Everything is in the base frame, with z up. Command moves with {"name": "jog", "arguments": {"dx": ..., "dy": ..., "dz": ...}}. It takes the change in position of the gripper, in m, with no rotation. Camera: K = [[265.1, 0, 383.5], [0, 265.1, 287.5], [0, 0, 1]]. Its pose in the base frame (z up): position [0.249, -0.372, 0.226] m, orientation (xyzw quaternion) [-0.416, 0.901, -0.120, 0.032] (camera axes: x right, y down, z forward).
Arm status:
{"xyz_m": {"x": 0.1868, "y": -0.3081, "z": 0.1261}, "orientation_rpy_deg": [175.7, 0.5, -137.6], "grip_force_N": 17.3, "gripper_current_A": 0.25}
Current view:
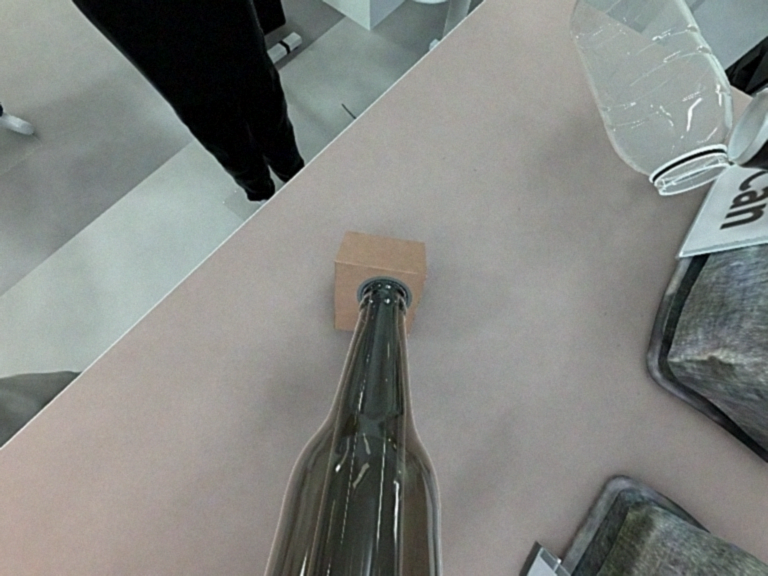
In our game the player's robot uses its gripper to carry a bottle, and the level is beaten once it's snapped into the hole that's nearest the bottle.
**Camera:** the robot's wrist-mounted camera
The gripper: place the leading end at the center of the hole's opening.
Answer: {"name": "jog", "arguments": {"dx": -0.0001, "dy": 0.0000, "dz": -0.0079}}

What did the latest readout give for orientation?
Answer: [175.7, 0.5, -137.6]
